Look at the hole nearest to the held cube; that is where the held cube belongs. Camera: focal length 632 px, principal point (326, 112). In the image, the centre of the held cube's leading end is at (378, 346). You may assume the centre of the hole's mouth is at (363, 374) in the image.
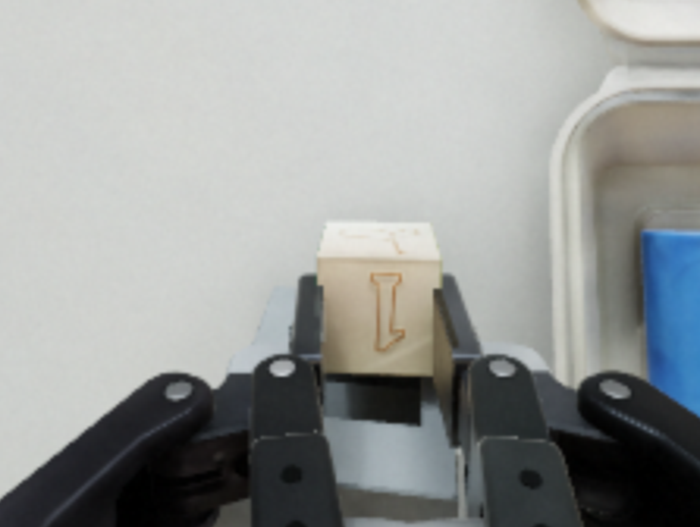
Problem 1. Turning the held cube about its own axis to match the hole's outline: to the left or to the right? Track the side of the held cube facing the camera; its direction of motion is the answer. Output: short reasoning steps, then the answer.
Across its leading end, its midline runs from (322, 344) to (434, 348)
Matched to the hole, that would run from (322, 342) to (434, 350)
So it's rolled about 4° to the right
Answer: Left
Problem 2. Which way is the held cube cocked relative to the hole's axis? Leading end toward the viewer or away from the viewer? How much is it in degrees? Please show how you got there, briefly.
Leading end at (378, 346)
20 mm back along its center line: (378, 273)
If it were straight, that would be at (378, 282)
The difference has a component of 10.4 px away from the viewer
At about 2.25 px/mm, that's 10.4 / 2.25 = 4.6 mm
Its rear end leans asin(4.6 / 20) = 13° that way, so its leading end points toward the viewer
Answer: Toward, 13°
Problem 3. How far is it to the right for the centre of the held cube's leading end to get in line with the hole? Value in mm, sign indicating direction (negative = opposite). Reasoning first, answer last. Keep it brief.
Leading end at (378, 346), hole at (363, 374)
Gap along the axis ≈ 5.3 mm
Pushed straight in, it lands at (378, 362)
Its miss has a component of 15.0 px to the right
Scale that way ≈ 3.77 px/mm
Offset = 15.0 / 3.77 = 4.0 mm
Answer: -4.0
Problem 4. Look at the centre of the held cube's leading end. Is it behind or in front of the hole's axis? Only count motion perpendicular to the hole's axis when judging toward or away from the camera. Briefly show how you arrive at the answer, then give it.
Leading end at (378, 346), hole at (363, 374)
Gap along the axis ≈ 5.3 mm
Pushed straight in, it lands at (378, 362)
Its miss has a component of 12.1 px away from the viewer
Scale that way ≈ 2.69 px/mm
Offset = 12.1 / 2.69 = 4.5 mm
Answer: Behind
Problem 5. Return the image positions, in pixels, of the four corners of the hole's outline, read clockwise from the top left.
(315, 331), (423, 339), (421, 426), (294, 414)
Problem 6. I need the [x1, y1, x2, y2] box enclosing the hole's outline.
[294, 331, 423, 426]
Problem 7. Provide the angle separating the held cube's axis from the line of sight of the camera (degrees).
63°
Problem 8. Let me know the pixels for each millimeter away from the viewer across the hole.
2.8
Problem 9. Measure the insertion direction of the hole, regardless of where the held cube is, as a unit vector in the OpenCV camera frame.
[0.03, 0.94, 0.34]
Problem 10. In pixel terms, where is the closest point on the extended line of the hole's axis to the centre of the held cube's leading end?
(363, 358)
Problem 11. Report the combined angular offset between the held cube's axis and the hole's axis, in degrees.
13°
